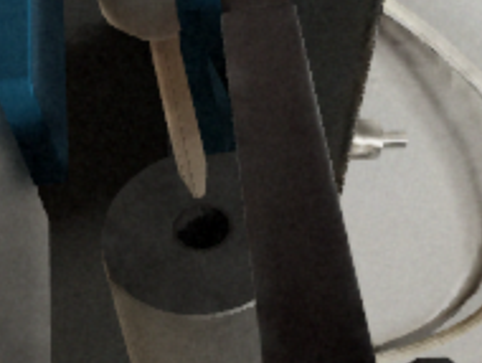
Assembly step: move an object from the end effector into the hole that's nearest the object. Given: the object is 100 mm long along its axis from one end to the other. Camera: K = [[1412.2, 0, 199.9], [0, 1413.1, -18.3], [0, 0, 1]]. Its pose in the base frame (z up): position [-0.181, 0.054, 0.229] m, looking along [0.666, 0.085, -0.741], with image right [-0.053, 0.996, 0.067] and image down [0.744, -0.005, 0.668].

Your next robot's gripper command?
Move the object 2 mm toward the camera. Then slide it straight in.

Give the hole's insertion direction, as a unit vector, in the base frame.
[0.98, 0.17, 0.00]

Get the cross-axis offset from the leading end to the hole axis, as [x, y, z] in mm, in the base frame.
[0.0, -0.1, 2.3]

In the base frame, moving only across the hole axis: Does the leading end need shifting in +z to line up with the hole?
yes

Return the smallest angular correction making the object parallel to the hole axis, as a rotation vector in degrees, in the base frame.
[0, -1, -1]
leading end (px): (198, 194)
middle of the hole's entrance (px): (203, 227)
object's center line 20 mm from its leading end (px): (178, 102)
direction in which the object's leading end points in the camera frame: [0.13, 0.71, 0.69]
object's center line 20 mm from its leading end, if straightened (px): (180, 99)
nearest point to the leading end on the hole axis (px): (199, 207)
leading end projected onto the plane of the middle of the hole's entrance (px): (202, 214)
